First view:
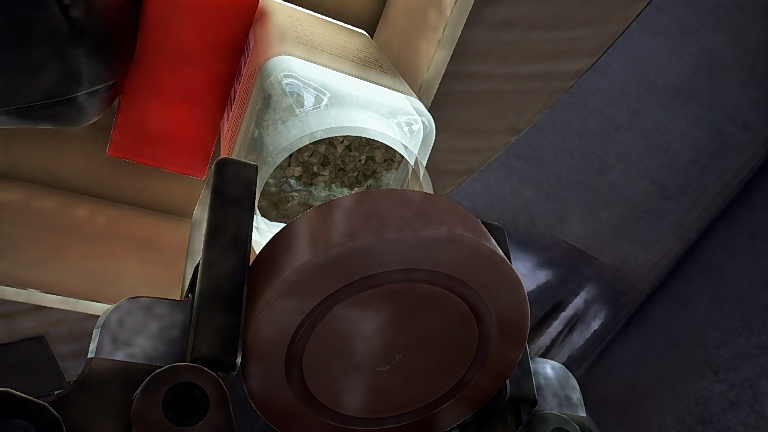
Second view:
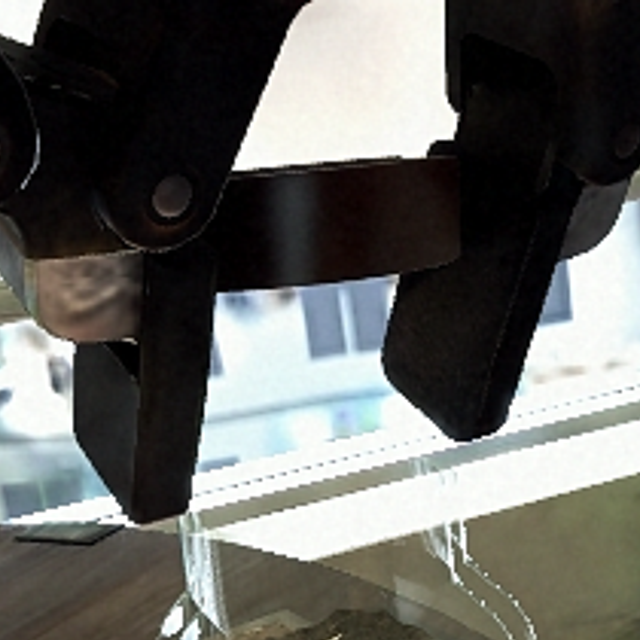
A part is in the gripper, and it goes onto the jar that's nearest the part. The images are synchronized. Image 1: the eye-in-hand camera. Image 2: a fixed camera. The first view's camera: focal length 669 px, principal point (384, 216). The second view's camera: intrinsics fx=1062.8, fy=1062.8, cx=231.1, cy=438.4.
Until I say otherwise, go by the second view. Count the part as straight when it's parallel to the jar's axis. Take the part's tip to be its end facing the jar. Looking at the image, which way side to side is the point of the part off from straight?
Left
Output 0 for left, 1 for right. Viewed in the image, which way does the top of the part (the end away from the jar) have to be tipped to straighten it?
0
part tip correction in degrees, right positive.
4
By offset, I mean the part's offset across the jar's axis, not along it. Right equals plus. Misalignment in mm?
0.7 mm
